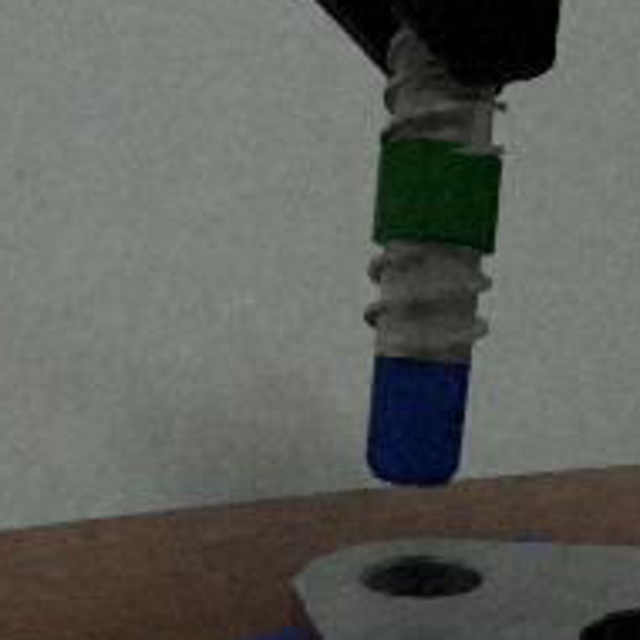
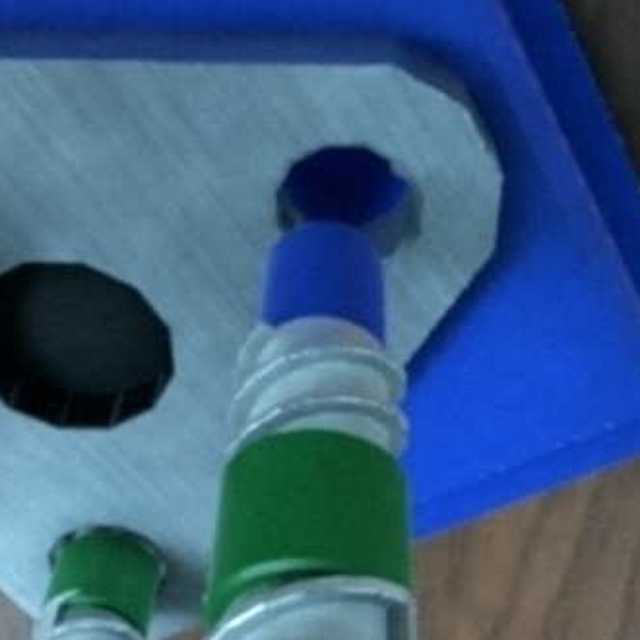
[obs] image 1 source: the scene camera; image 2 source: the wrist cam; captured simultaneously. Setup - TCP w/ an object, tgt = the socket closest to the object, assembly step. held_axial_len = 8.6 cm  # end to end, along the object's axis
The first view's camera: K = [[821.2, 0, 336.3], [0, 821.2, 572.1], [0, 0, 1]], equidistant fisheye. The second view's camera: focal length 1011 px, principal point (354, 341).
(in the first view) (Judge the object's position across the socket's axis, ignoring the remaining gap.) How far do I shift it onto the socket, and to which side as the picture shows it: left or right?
2.0 mm to the right
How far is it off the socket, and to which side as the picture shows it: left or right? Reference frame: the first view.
2.0 mm to the left
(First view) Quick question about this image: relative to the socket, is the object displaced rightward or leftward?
It's displaced leftward.
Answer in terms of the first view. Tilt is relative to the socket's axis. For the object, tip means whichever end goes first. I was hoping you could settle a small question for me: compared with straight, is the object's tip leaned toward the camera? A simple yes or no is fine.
Yes
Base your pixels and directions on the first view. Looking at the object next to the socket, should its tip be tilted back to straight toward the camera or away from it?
Its tip should be tilted back away from the camera.
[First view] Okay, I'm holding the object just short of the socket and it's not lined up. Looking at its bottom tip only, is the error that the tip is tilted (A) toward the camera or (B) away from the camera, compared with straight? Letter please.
A
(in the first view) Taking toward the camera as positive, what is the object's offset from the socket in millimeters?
3.3 mm
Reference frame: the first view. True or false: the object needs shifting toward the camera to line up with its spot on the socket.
False
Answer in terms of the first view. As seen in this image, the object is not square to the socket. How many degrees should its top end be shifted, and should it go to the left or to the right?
8 degrees, to the left
